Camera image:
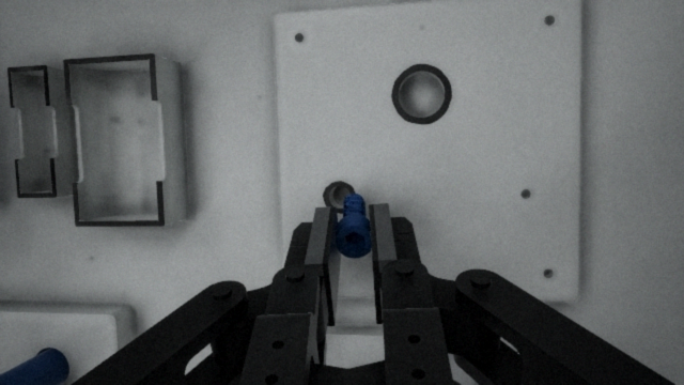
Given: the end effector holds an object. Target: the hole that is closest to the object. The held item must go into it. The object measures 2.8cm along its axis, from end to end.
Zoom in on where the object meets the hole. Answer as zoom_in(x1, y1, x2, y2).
zoom_in(290, 150, 400, 260)
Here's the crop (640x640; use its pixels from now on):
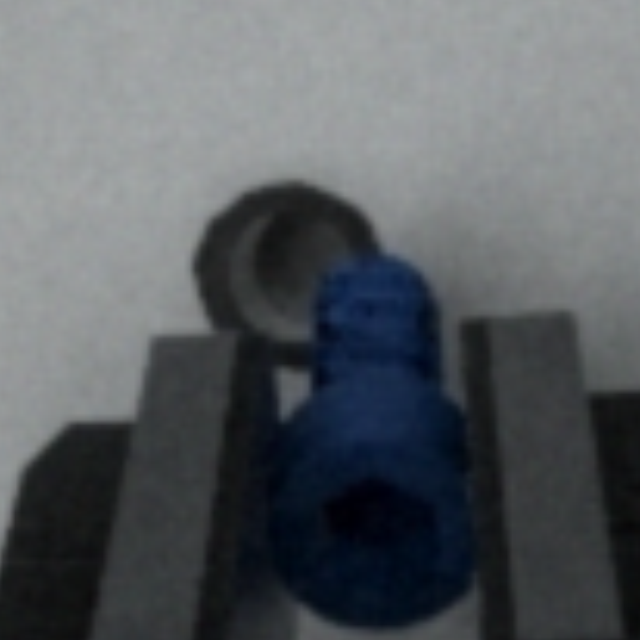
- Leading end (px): (375, 310)
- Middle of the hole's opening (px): (291, 276)
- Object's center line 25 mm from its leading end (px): (373, 505)
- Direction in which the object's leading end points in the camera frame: [0.03, -0.43, 0.90]
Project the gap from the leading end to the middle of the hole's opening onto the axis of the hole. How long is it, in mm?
Can't tell exactly from nearly end-on: about 0 to 9 mm. A look from the side would help.
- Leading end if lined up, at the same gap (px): (281, 281)
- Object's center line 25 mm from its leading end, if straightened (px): (312, 357)
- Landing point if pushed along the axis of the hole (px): (383, 305)
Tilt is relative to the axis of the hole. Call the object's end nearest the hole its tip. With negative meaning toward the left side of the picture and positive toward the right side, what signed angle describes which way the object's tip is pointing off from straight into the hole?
-7°
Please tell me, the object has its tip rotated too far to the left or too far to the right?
Too far to the left.
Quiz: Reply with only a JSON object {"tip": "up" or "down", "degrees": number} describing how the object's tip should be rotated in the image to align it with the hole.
{"tip": "down", "degrees": 20}
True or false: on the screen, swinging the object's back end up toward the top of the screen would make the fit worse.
False
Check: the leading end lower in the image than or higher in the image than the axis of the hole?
Lower
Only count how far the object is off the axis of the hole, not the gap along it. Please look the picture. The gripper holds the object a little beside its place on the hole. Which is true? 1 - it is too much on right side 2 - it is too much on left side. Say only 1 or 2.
1
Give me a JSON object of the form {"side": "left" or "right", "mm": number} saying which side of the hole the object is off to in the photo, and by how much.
{"side": "right", "mm": 6}
